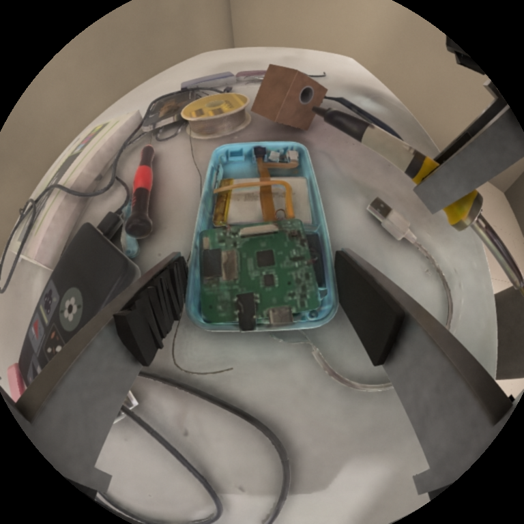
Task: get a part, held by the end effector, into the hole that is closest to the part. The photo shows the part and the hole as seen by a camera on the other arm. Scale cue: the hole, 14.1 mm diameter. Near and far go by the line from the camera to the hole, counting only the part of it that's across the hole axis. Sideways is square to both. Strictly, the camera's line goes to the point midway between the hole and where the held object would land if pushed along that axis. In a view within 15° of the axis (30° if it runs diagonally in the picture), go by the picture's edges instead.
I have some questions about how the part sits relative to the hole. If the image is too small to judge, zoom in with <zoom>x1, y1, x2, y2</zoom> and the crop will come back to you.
<zoom>270, 60, 380, 170</zoom>
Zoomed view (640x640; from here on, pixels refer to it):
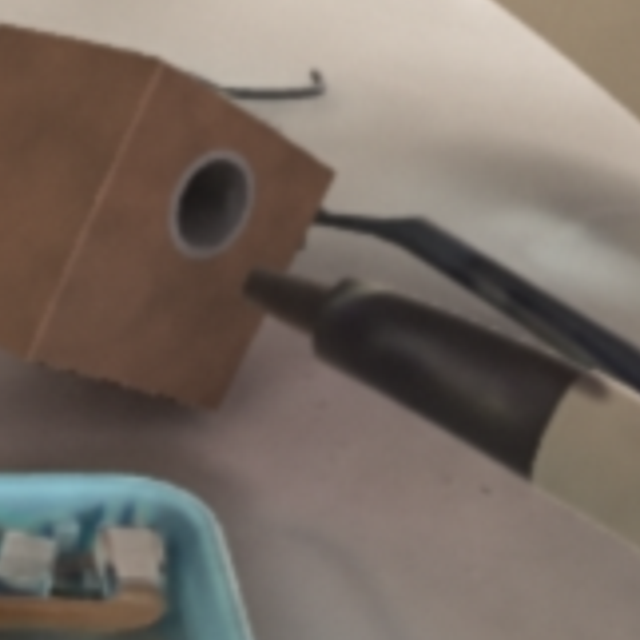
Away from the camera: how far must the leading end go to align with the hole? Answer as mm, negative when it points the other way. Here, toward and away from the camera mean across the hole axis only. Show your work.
Leading end at [255, 285], hole at [213, 204]
Gap along the axis ≈ 10.6 mm
Pushed straight in, it lands at [195, 259]
Its miss has a component of 5.6 px further from the camera
Scale that way ≈ 4.58 px/mm
Offset = 5.6 / 4.58 = 1.2 mm
Final answer: -1.2
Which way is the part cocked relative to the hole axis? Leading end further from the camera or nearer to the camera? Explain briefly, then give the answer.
Leading end at [255, 285]
30 mm back along its center line: [458, 373]
If it were straight, that would be at [444, 380]
The difference has a component of 10.5 px further from the camera
At about 3.54 px/mm, that's 10.5 / 3.54 = 3.0 mm
Its back end leans asin(3.0 / 30) = 6° that way, so its leading end points nearer to the camera
Final answer: nearer
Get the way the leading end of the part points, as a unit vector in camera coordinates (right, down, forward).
[-0.71, -0.63, 0.31]
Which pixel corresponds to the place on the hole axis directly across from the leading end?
[275, 229]
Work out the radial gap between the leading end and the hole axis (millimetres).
8.5 mm
